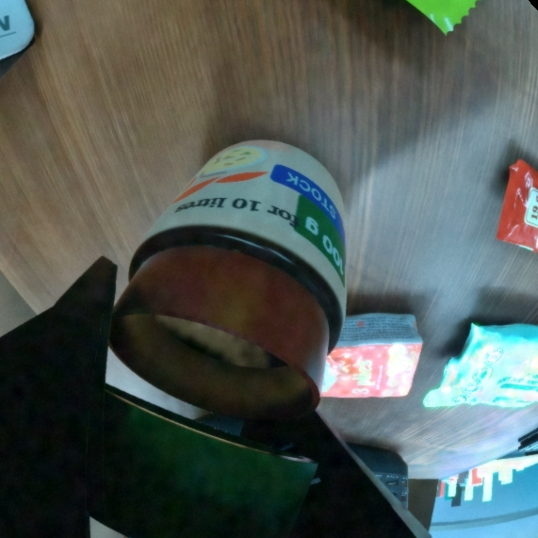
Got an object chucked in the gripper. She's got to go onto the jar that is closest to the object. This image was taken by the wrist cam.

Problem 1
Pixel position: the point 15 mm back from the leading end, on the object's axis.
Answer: (167, 472)
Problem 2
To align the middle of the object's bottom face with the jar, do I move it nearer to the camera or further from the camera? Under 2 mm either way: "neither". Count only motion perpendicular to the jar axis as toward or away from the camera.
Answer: nearer
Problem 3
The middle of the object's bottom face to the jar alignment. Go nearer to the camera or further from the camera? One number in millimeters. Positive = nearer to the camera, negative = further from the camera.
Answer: 3
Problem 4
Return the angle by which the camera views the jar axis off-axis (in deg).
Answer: 71
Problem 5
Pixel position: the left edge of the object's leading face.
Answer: (74, 368)
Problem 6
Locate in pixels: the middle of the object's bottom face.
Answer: (187, 420)
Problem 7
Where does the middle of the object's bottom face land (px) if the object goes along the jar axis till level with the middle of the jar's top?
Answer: (202, 383)
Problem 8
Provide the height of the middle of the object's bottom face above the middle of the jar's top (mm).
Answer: 11
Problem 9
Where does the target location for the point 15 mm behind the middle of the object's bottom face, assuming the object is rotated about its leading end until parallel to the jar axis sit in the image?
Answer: (166, 473)
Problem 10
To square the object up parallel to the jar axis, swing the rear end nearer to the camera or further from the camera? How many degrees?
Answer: 13 deg nearer
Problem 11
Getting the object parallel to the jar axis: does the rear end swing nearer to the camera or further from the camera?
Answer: nearer
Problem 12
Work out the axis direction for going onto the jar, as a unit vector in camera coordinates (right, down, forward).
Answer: [0.31, -0.72, 0.62]
